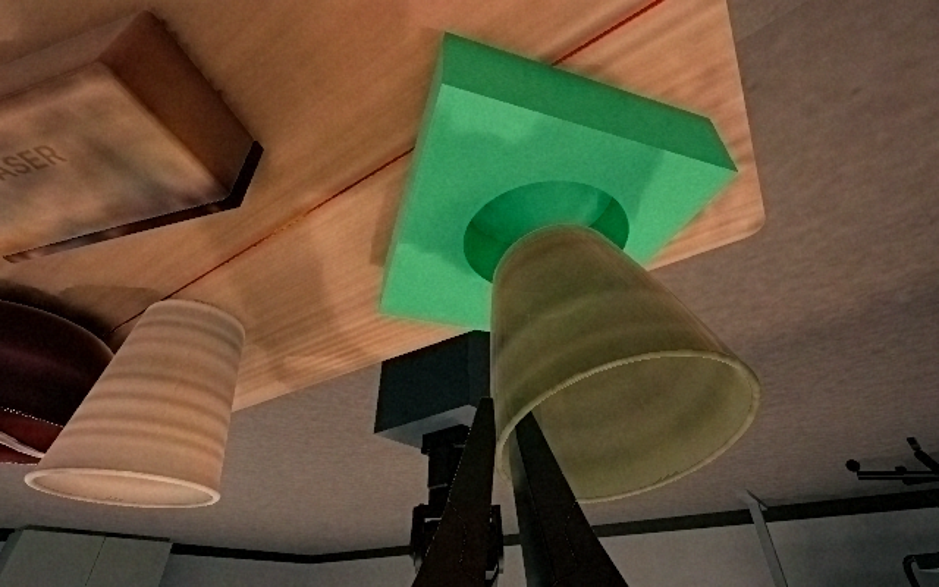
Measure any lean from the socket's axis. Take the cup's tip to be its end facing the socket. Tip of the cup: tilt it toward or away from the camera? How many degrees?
Toward, 12°

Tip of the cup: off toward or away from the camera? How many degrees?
Away, 12°

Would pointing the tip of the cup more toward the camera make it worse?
No

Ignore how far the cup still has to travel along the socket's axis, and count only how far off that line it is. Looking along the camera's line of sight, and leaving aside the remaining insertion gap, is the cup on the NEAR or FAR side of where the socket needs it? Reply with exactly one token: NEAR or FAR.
FAR

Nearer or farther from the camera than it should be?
farther

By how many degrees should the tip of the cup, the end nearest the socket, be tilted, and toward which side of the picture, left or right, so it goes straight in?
10° to the right

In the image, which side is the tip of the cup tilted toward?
Left

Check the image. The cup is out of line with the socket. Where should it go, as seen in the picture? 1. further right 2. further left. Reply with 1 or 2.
2

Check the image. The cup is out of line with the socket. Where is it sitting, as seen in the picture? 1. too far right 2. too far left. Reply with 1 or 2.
1

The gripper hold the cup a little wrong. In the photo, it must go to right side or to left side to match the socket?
Left side
